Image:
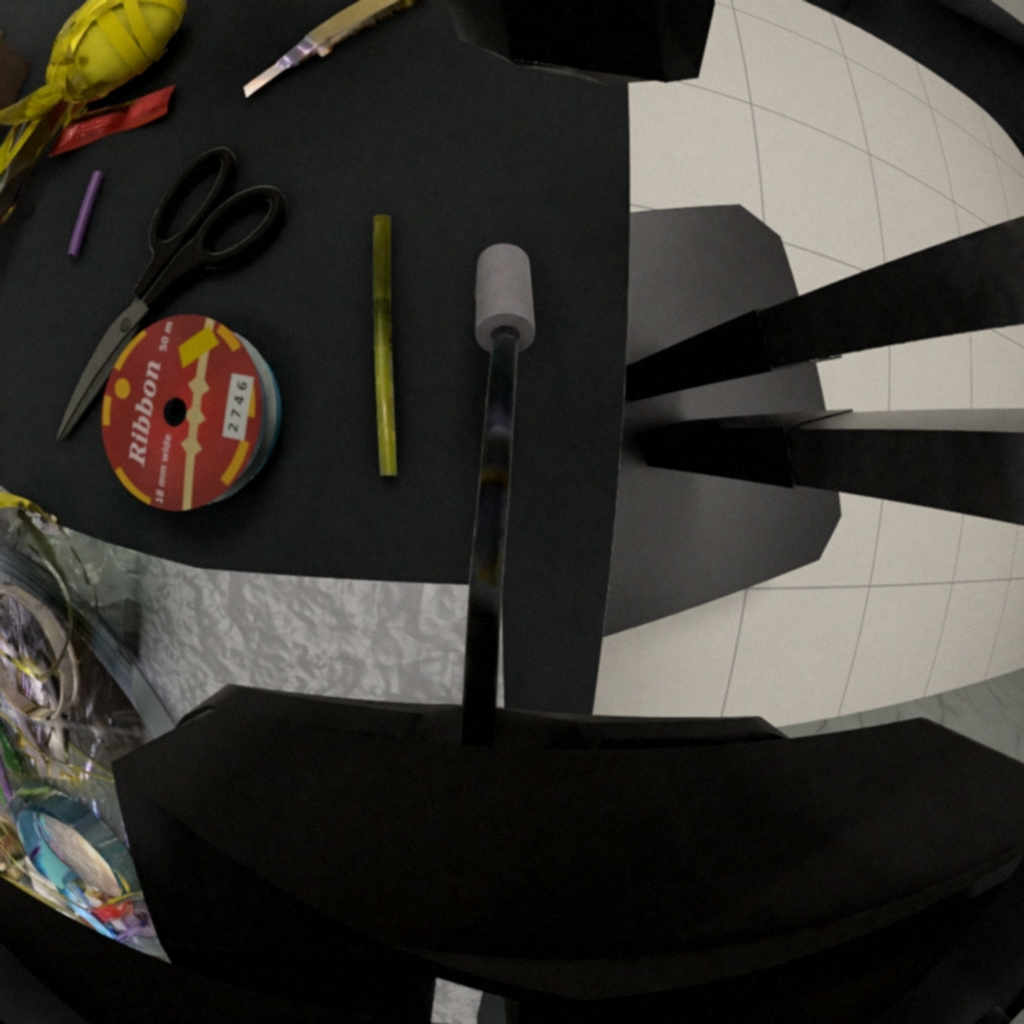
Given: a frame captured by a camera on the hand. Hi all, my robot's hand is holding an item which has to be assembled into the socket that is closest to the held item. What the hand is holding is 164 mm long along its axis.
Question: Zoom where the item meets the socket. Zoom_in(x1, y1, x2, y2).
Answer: zoom_in(450, 310, 560, 420)
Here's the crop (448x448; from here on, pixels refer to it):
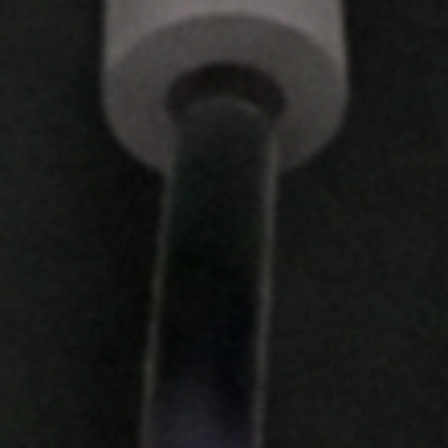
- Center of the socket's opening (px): (225, 101)
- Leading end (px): (225, 121)
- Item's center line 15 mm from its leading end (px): (213, 274)
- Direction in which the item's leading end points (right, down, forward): [0.05, -0.91, 0.40]
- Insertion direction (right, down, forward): [-0.03, -0.89, 0.45]
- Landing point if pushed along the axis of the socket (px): (224, 106)
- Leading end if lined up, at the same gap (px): (225, 116)

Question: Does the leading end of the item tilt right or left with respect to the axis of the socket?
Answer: Right

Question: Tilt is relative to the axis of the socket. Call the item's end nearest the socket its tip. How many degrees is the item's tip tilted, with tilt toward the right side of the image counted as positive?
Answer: 4.3°

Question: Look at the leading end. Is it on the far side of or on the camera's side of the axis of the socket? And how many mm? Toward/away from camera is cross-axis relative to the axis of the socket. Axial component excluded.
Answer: 1 mm to the far side

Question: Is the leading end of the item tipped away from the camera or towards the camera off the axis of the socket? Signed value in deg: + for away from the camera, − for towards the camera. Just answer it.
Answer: -3.1

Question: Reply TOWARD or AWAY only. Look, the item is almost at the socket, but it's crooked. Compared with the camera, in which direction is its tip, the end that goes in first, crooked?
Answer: TOWARD
